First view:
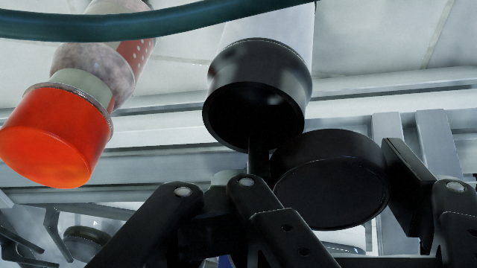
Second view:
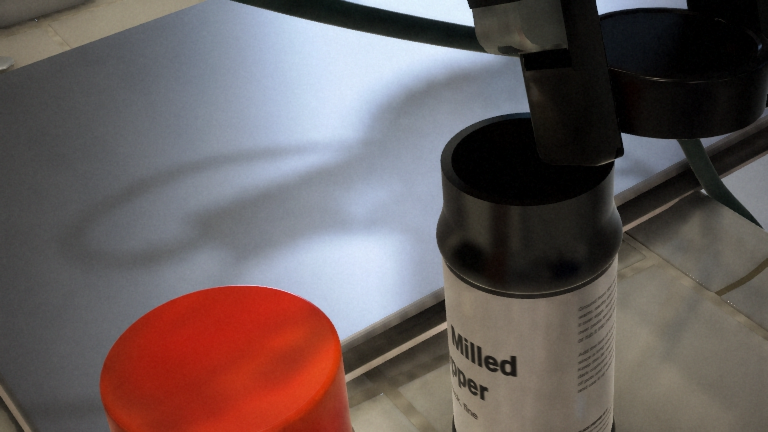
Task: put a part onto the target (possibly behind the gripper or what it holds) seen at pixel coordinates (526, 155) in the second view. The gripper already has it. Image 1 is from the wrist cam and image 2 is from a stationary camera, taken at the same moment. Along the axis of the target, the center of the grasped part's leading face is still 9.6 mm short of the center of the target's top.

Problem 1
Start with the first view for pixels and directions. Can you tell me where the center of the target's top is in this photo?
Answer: (252, 121)
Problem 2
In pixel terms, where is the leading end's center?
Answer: (325, 169)
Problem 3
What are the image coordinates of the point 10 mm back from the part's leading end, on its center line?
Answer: (328, 190)
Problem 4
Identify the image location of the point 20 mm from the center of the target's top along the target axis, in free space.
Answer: (245, 161)
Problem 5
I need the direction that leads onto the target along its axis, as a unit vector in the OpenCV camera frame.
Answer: [0.15, -0.73, 0.67]
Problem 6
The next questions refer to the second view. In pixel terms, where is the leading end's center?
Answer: (663, 97)
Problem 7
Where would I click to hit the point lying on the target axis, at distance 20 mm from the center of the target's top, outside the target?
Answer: (525, 79)
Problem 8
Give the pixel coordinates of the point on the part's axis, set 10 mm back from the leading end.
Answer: (667, 56)
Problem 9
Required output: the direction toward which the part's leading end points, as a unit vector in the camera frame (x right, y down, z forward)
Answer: [0.02, 0.87, 0.50]
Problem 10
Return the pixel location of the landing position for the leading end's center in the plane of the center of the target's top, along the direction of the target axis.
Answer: (661, 133)
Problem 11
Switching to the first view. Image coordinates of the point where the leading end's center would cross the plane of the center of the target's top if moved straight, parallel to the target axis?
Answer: (325, 151)
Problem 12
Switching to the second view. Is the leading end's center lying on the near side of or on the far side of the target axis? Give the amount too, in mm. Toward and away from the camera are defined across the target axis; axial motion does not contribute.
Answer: Far side, 10.8 mm
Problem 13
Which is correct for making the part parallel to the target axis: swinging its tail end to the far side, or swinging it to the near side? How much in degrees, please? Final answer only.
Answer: Near side, 6 degrees
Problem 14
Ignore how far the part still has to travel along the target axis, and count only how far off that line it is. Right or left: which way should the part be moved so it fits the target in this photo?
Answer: left
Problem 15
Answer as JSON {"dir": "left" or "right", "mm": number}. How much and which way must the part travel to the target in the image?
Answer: {"dir": "left", "mm": 30.6}
